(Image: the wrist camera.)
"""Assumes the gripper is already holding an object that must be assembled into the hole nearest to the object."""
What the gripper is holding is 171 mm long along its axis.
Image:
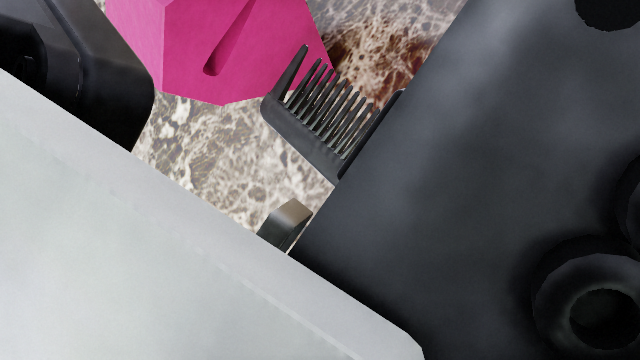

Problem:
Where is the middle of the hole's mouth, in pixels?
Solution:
(231, 35)

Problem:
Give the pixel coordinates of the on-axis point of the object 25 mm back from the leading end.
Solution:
(337, 127)

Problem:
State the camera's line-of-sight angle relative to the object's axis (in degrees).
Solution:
56 degrees

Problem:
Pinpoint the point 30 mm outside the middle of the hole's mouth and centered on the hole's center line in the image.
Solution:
(294, 88)

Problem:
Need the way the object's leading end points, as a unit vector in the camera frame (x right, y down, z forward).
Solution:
[-0.66, -0.63, 0.41]

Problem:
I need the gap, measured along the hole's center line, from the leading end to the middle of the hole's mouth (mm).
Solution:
21.0 mm

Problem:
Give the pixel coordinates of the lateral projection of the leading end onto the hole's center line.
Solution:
(274, 71)

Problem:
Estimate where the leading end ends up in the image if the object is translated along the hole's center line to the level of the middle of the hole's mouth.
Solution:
(239, 42)

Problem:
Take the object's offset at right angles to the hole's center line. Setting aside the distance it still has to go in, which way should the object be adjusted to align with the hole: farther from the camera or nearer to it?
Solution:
Nearer

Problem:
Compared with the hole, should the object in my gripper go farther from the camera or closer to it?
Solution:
It should go closer to the camera.

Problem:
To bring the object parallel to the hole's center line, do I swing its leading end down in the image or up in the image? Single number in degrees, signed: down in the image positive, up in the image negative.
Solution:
0

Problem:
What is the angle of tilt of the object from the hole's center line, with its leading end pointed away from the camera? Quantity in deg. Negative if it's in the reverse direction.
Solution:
-1

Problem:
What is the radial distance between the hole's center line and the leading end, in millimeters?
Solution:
4.5 mm
